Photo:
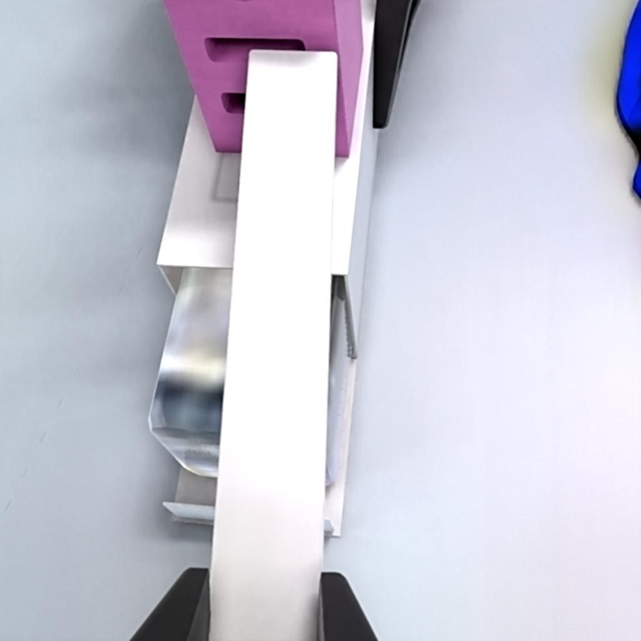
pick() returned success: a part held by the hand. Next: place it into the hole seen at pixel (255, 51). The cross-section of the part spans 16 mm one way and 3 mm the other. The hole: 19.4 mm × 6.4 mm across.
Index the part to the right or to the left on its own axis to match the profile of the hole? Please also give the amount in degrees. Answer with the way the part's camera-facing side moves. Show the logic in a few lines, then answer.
Across its leading end, its midline runs from x=249, y=53 to x=337, y=56
Matched to the hole, that would run from x=250, y=57 to x=337, y=53
So it's rolled about 6° to the right
So: left, 6°

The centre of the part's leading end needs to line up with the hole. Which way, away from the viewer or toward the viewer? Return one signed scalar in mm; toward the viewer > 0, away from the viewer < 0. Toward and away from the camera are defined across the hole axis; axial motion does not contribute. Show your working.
Leading end at x=293, y=55, hole at x=255, y=51
Gap along the axis ≈ 3.7 mm
Pushed straight in, it lands at x=296, y=39
Its miss has a component of 20.3 px toward the viewer
Scale that way ≈ 3.89 px/mm
Offset = 20.3 / 3.89 = 5.2 mm
So: -5.2

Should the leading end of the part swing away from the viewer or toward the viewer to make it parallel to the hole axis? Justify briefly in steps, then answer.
If it were straight, the part would be seen about 47° from end-on
It's seen about 52° from end-on
Its rear end leans 52 - 47 = 5° away from the viewer, so its leading end points toward the viewer
So: away
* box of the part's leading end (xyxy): [249, 48, 337, 61]
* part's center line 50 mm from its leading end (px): x=280, y=312
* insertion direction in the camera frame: [0.12, -0.90, 0.42]
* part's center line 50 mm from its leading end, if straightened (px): x=249, y=298
